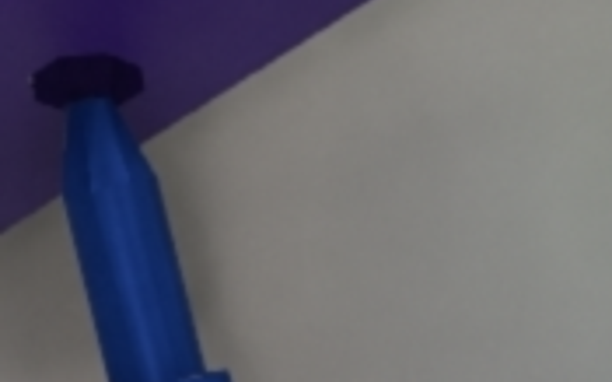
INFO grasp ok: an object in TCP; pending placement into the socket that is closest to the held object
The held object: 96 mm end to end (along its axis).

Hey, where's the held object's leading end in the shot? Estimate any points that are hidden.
(86, 100)

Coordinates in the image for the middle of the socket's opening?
(87, 83)

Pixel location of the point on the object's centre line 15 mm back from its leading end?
(124, 250)

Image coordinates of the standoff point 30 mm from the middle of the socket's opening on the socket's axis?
(110, 362)

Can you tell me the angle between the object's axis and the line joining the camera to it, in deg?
85

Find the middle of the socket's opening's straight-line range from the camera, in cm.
26.1 cm

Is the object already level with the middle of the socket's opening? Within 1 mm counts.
Yes

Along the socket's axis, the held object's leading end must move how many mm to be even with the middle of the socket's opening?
1 mm

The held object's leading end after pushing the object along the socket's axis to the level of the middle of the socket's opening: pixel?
(86, 92)

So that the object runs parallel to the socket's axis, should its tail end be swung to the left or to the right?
Left

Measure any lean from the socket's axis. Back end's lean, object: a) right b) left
a

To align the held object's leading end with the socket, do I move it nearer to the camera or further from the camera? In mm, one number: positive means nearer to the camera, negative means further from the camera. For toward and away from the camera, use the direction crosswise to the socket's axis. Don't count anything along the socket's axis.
2

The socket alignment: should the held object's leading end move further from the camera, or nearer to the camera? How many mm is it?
2 mm nearer

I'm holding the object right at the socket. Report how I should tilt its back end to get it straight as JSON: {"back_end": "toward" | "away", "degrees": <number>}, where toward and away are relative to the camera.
{"back_end": "toward", "degrees": 26}

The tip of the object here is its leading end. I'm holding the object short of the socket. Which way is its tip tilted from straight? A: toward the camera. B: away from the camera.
A

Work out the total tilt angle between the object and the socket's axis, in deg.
28
